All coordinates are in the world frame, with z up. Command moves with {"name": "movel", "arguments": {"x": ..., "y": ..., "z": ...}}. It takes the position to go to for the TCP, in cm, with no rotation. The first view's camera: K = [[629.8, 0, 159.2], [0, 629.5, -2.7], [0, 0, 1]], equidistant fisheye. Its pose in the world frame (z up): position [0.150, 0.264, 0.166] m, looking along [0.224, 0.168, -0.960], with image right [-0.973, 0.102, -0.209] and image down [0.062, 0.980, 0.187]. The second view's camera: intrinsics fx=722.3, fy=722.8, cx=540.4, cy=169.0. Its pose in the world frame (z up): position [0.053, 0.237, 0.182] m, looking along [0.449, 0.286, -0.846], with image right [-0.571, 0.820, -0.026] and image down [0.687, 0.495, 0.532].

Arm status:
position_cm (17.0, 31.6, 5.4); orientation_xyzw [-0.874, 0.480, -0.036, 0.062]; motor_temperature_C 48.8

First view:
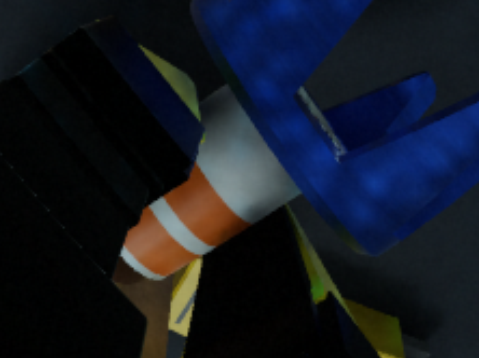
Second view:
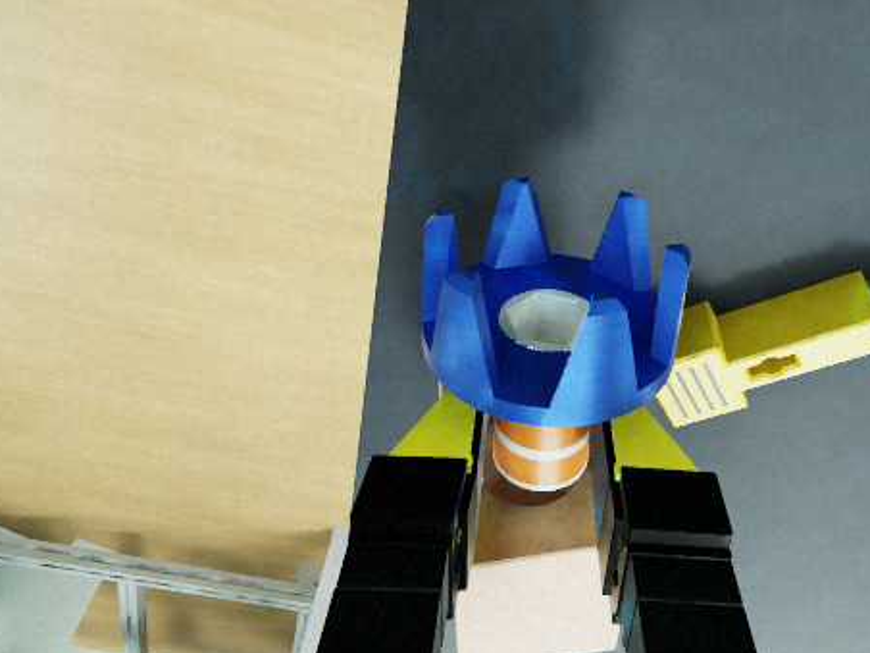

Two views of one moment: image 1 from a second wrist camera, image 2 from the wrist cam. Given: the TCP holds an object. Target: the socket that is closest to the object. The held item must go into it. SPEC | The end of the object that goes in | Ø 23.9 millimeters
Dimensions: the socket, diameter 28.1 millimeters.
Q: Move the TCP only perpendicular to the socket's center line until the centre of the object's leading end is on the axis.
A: {"name": "movel", "arguments": {"x": 17.2, "y": 31.4, "z": 5.2}}
